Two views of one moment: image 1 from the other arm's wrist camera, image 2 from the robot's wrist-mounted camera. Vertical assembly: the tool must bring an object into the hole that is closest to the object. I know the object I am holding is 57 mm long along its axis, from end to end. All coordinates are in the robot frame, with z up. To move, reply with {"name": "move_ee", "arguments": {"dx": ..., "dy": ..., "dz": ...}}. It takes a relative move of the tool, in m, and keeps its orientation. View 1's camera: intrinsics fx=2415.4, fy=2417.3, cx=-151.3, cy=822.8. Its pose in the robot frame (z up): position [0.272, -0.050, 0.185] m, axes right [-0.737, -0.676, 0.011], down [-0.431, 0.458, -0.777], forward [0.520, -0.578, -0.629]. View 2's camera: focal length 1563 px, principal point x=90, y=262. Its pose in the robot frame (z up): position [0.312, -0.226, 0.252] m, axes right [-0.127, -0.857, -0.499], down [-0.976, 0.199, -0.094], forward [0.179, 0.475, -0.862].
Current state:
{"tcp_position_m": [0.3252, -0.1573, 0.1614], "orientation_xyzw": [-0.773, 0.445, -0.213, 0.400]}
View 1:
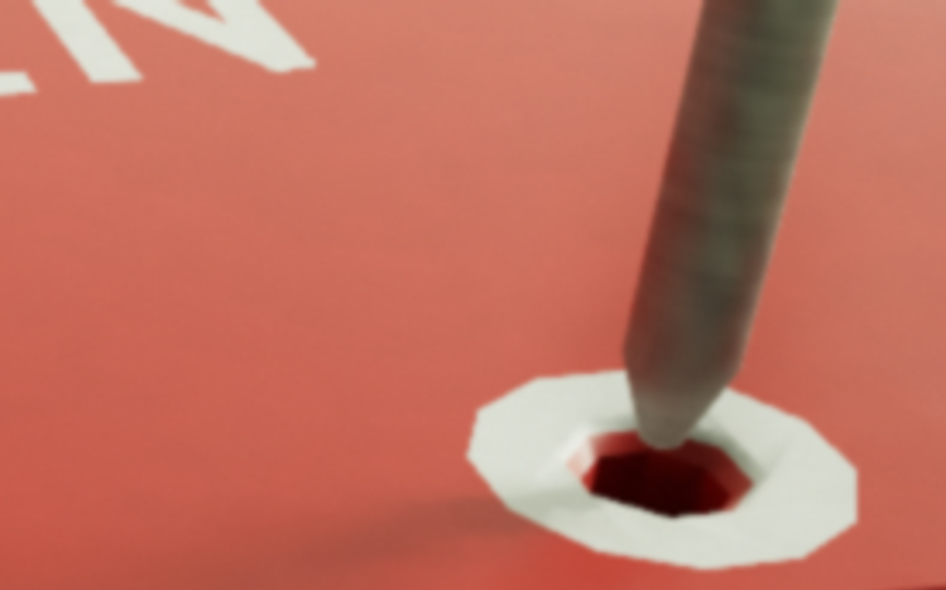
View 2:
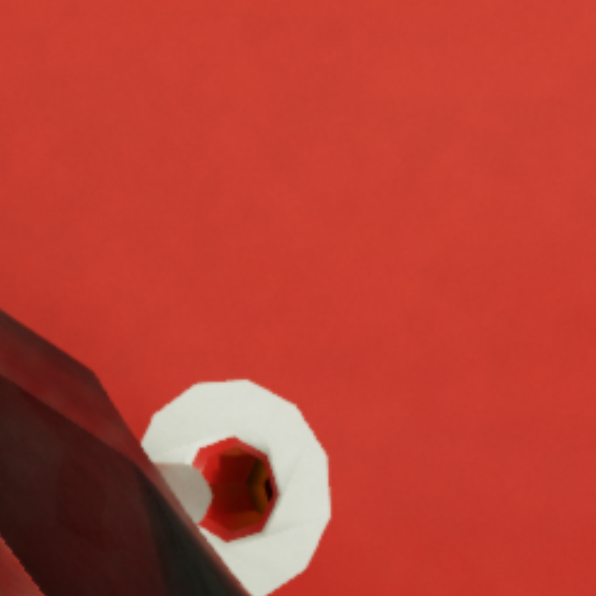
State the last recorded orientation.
[-0.773, 0.445, -0.213, 0.400]
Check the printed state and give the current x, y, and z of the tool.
[0.3252, -0.1573, 0.1614]
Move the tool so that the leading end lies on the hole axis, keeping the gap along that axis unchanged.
{"name": "move_ee", "arguments": {"dx": 0.0003, "dy": -0.0016, "dz": 0.0000}}
